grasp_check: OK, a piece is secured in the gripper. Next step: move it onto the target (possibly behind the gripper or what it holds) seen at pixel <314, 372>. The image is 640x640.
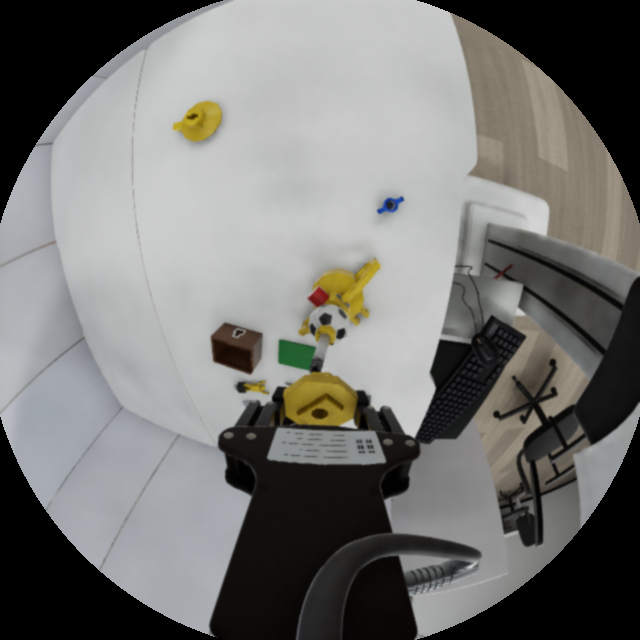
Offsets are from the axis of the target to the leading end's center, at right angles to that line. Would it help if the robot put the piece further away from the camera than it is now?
Yes
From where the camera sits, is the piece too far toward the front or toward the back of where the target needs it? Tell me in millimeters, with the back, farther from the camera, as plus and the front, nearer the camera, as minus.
-3.5 mm
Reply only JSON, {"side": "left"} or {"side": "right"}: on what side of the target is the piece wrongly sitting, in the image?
{"side": "right"}
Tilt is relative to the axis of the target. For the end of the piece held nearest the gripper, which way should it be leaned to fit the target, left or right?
left
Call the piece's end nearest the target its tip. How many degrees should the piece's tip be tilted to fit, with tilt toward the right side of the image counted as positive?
9°
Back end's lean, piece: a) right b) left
a
